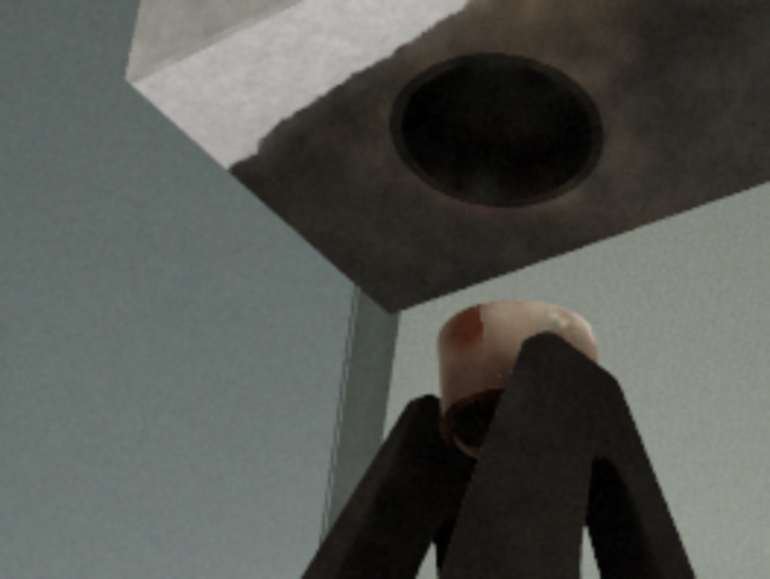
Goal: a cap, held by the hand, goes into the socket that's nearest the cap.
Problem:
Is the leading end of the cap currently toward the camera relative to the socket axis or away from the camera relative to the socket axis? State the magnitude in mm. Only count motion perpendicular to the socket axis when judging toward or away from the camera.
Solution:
10 mm away
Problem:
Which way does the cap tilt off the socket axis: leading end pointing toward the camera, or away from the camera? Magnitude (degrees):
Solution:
4 degrees toward
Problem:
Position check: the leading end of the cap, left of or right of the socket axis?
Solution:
Right
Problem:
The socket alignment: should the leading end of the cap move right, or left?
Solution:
Left
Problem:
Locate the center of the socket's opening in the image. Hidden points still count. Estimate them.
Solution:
(498, 136)
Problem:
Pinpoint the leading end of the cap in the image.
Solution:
(517, 340)
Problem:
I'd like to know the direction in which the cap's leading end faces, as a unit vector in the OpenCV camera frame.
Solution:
[-0.04, -0.90, 0.43]
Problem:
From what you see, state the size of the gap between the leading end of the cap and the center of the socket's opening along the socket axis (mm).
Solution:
24
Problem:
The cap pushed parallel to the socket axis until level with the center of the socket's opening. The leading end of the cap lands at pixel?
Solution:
(514, 187)
